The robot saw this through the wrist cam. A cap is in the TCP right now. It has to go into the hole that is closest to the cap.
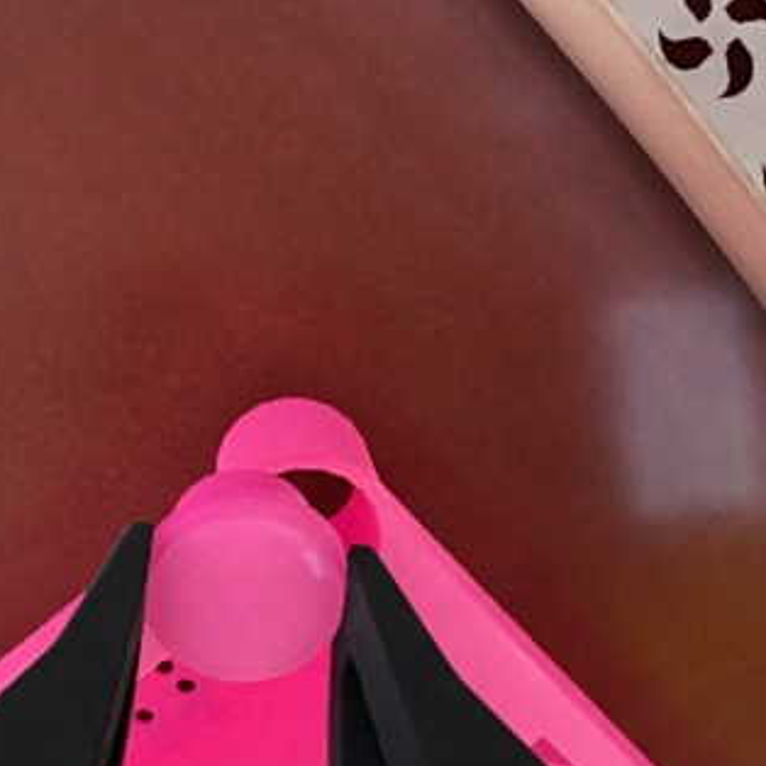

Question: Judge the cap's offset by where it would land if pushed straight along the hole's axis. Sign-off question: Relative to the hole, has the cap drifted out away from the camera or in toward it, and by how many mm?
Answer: In toward the camera, 2.9 mm
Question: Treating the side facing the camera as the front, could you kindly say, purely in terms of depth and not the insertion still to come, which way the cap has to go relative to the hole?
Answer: Toward the back
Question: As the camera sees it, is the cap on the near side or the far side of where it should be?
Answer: the near side
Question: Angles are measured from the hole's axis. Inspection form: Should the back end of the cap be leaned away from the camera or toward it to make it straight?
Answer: The back end should be leaned 5.0° toward the camera.
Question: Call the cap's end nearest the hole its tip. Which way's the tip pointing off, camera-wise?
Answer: Toward the camera.
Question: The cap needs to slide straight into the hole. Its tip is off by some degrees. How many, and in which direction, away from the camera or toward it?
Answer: 5.0 degrees, toward the camera.
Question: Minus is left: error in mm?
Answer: -9.5 mm
